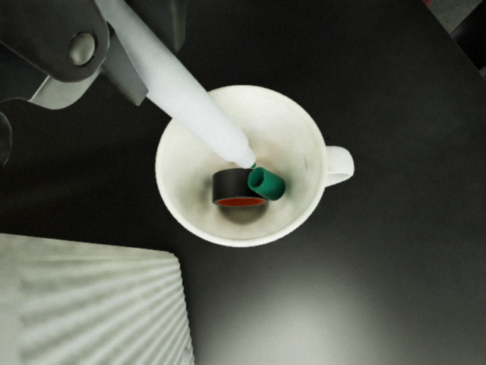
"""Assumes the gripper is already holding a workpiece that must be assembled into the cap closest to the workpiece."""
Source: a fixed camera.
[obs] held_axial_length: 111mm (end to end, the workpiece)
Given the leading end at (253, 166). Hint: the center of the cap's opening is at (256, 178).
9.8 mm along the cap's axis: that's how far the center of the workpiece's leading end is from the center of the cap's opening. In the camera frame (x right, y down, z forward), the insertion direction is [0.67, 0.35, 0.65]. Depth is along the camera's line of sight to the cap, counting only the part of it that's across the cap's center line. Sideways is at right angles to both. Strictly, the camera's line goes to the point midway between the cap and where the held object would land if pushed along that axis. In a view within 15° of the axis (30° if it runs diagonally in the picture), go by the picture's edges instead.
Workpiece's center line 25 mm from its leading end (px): (231, 144)
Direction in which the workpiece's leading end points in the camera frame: [0.52, 0.40, 0.75]
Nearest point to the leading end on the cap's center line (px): (246, 172)
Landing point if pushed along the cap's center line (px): (263, 172)
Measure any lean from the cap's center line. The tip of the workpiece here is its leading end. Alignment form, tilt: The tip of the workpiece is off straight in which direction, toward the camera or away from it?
The tip is off straight by 8° away from the camera.
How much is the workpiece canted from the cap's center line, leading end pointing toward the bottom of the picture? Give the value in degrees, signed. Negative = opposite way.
7
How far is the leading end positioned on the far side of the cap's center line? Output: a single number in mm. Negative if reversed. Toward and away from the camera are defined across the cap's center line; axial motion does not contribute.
-2.7
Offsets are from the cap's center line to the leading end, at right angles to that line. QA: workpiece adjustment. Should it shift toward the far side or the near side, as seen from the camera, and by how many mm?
Far side, 2.7 mm
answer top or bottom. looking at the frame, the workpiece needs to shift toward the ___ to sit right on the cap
bottom
